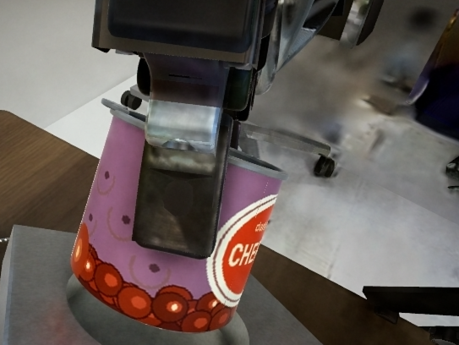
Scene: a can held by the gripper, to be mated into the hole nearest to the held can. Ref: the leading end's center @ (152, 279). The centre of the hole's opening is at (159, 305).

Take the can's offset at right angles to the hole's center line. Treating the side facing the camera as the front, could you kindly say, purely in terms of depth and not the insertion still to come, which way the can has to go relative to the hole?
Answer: Toward the front
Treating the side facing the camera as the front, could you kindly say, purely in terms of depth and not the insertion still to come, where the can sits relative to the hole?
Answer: Behind it
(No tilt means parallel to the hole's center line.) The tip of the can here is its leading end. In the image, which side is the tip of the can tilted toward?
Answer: Left
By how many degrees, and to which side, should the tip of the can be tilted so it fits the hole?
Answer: 2.4° to the right
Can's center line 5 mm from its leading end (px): (157, 267)
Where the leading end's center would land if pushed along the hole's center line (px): (148, 292)
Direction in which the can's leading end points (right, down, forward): [-0.35, 0.93, 0.06]
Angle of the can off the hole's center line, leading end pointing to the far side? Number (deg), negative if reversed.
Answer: -1.2
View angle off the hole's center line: 61.9°
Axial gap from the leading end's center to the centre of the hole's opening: 5.0 mm
